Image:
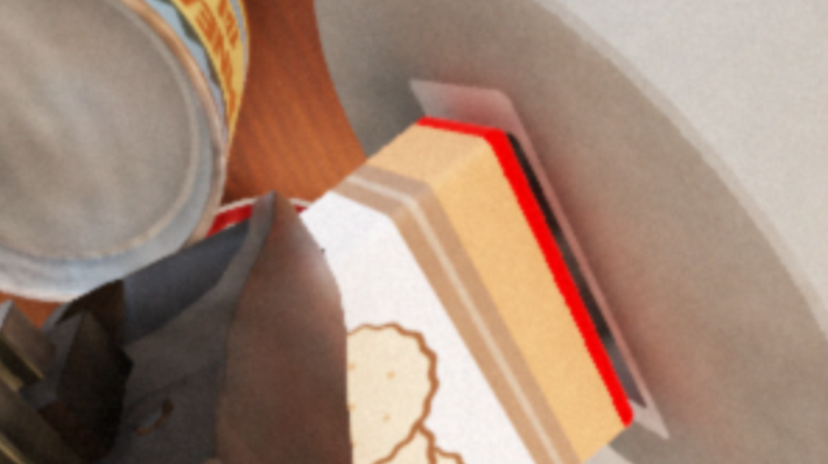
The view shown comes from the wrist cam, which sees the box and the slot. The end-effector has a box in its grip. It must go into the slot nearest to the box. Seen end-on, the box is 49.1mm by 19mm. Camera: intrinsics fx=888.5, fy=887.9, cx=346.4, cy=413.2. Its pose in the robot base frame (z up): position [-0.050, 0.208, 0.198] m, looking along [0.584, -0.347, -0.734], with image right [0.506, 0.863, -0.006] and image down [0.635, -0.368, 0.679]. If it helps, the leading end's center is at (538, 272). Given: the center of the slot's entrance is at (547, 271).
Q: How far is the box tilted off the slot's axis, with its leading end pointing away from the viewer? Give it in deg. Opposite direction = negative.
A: 1
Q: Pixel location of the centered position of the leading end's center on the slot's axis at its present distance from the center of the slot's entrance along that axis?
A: (531, 284)
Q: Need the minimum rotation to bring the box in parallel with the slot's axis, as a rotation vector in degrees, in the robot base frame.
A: [0, 1, 1]
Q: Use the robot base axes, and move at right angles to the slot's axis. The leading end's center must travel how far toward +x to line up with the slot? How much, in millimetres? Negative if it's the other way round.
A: 4
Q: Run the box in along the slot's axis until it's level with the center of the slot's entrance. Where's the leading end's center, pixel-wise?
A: (555, 258)
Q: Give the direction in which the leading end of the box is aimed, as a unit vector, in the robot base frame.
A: [0.03, 0.88, -0.48]
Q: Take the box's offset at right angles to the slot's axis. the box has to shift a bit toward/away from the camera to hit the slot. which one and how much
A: away, 6 mm
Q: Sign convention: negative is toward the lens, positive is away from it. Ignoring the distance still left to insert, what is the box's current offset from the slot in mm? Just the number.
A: -6
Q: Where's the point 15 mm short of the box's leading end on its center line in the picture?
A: (451, 344)
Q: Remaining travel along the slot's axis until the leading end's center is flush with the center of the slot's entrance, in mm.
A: 3 mm
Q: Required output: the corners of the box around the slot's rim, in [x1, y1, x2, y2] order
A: [431, 111, 651, 415]
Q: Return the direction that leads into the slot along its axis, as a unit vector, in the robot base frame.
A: [0.00, 0.88, -0.48]
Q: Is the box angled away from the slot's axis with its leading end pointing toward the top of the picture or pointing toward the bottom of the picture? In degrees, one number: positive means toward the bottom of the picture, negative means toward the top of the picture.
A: 1
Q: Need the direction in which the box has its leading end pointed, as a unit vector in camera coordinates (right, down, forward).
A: [0.77, -0.63, 0.07]
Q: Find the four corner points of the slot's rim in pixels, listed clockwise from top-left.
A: (431, 111), (516, 136), (651, 415), (568, 364)
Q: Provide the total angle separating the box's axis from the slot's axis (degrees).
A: 2
